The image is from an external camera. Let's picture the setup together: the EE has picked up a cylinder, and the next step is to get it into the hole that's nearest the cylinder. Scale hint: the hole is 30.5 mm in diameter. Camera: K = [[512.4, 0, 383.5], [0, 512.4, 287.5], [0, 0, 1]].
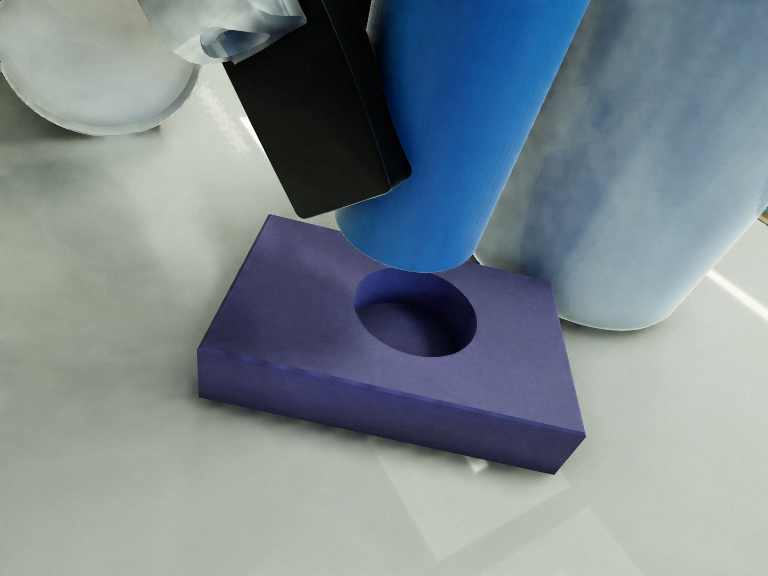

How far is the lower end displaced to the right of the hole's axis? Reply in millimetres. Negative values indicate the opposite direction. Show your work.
Lower end at (406, 222), hole at (416, 308)
Gap along the axis ≈ 25.4 mm
Pushed straight in, it lands at (380, 312)
Its miss has a component of 32.8 px left
Scale that way ≈ 4.23 px/mm
Offset = 32.8 / 4.23 = 7.8 mm
Final answer: -7.8
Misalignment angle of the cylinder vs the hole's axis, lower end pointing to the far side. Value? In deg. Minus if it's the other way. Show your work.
Lower end at (406, 222)
30 mm back along its center line: (451, 77)
If it were straight, that would be at (450, 72)
The difference has a component of 4.2 px to the near side
At about 1.91 px/mm, that's 4.2 / 1.91 = 2.2 mm
Its upper end leans asin(2.2 / 30) = 4° that way, so its lower end points to the far side
Final answer: 4
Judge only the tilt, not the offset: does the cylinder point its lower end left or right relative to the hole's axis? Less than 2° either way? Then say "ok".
ok
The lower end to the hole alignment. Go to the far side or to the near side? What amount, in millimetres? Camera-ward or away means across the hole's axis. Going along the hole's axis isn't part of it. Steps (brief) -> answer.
Lower end at (406, 222), hole at (416, 308)
Gap along the axis ≈ 25.4 mm
Pushed straight in, it lands at (380, 312)
Its miss has a component of 15.0 px to the near side
Scale that way ≈ 2.82 px/mm
Offset = 15.0 / 2.82 = 5.3 mm
Final answer: Far side, 5.3 mm
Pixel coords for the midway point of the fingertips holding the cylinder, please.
(412, 167)
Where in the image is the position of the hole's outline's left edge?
(355, 288)
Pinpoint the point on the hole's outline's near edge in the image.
(403, 352)
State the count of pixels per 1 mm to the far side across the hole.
2.7
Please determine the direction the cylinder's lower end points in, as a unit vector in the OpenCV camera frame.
[-0.21, 0.69, 0.70]
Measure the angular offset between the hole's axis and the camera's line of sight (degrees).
49°
